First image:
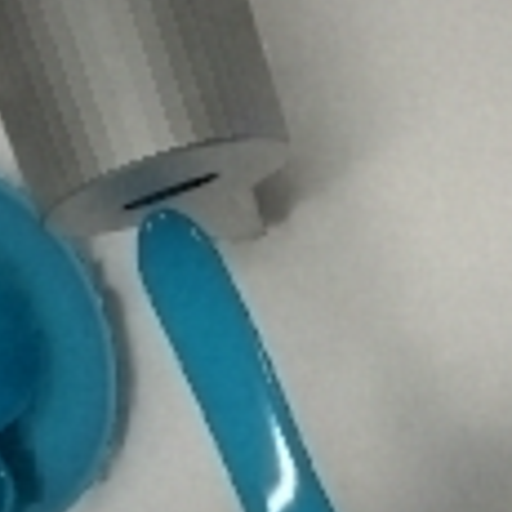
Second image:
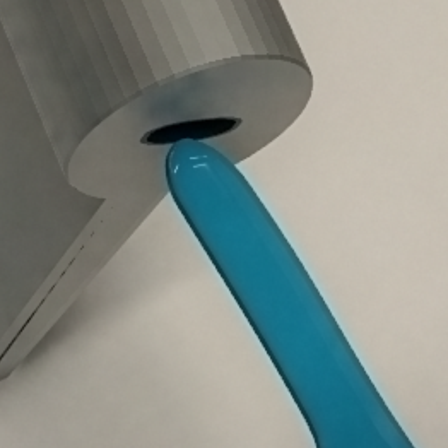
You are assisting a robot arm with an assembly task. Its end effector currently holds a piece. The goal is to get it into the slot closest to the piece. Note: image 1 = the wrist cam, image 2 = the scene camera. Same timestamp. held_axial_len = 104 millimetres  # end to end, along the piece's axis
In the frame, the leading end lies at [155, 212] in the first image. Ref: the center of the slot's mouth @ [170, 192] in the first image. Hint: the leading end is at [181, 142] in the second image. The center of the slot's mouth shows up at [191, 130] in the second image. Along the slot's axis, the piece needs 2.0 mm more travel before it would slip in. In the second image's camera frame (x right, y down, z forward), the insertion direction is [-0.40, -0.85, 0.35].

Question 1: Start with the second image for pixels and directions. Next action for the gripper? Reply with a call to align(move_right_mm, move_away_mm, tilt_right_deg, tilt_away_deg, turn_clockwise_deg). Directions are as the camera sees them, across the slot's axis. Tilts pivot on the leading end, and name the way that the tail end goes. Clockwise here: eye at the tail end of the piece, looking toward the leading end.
align(1.9, 2.2, -8, 0, 0)
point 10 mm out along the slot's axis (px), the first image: [194, 263]
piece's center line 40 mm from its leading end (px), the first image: [272, 475]
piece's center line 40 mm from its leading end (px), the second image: [330, 385]
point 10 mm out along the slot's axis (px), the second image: [218, 193]
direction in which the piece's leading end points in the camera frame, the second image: [-0.52, -0.79, 0.33]
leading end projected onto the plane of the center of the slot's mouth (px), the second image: [176, 130]
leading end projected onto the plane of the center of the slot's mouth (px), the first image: [150, 198]
